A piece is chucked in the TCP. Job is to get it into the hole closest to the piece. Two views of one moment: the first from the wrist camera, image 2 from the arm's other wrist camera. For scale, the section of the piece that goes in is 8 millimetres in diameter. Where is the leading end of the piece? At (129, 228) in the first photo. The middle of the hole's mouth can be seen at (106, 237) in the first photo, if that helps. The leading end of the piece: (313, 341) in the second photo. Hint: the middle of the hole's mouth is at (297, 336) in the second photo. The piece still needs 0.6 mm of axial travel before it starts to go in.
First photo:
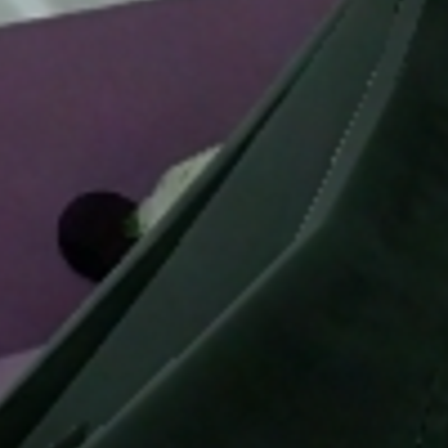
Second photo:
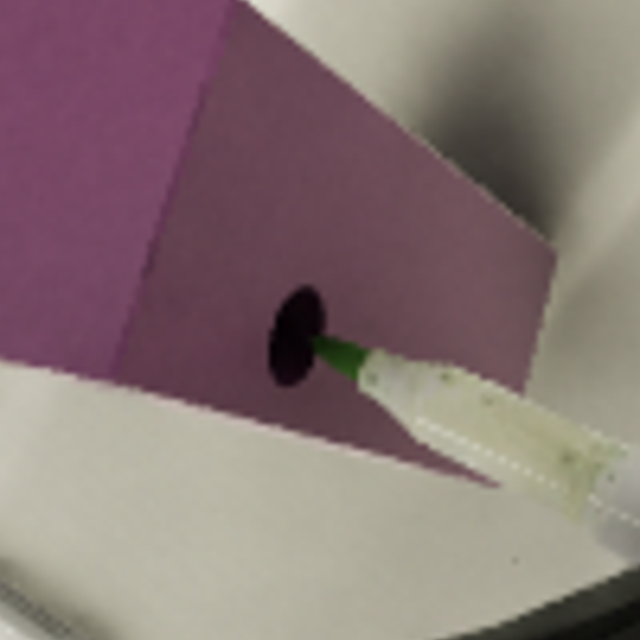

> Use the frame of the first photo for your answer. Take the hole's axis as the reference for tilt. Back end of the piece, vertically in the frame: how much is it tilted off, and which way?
12°, down
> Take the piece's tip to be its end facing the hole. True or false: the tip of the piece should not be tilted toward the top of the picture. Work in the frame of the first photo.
True
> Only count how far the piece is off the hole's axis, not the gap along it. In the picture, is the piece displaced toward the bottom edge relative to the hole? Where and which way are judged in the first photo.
No
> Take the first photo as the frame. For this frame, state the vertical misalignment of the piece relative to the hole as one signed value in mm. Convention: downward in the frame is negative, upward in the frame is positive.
+1 mm
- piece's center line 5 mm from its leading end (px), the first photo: (148, 221)
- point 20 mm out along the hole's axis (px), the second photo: (476, 373)
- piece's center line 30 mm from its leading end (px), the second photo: (563, 466)
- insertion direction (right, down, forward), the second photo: [-0.94, -0.13, 0.32]
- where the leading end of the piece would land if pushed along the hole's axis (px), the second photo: (308, 340)
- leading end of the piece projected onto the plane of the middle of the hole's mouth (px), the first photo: (127, 230)
